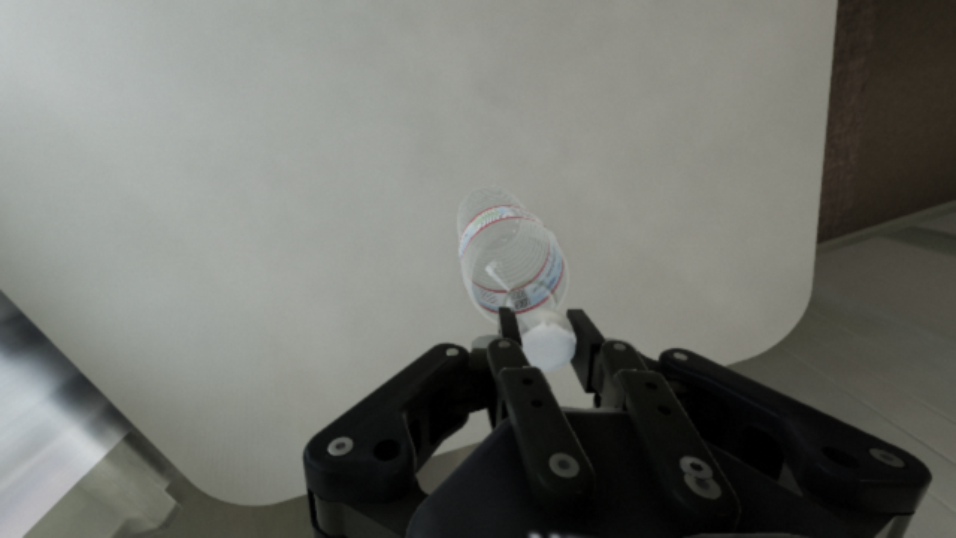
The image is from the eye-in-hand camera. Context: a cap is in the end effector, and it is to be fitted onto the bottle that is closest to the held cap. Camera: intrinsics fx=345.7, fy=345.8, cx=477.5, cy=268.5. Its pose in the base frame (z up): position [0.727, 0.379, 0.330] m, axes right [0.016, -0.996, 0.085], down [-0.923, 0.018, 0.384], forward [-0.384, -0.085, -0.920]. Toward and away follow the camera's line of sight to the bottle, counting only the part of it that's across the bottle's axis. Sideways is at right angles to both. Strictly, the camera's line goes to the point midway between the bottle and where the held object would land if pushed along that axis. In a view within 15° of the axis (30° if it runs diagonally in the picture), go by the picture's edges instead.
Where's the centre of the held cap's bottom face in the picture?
(541, 333)
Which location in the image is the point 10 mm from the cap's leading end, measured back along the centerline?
(545, 346)
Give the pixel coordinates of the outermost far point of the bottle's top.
(543, 335)
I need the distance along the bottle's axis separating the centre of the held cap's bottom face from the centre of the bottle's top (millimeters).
3 mm
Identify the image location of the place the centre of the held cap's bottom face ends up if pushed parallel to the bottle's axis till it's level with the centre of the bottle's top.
(539, 330)
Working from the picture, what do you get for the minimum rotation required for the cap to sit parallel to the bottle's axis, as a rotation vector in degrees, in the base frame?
[5, 1, 0]
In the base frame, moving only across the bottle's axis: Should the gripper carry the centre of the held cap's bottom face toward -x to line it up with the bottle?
no
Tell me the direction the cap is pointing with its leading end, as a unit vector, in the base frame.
[0.02, -0.08, -1.00]
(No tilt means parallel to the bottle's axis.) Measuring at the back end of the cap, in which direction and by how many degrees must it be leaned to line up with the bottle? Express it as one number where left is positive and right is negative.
-5°
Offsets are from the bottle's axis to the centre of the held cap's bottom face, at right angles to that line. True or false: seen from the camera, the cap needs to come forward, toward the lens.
True
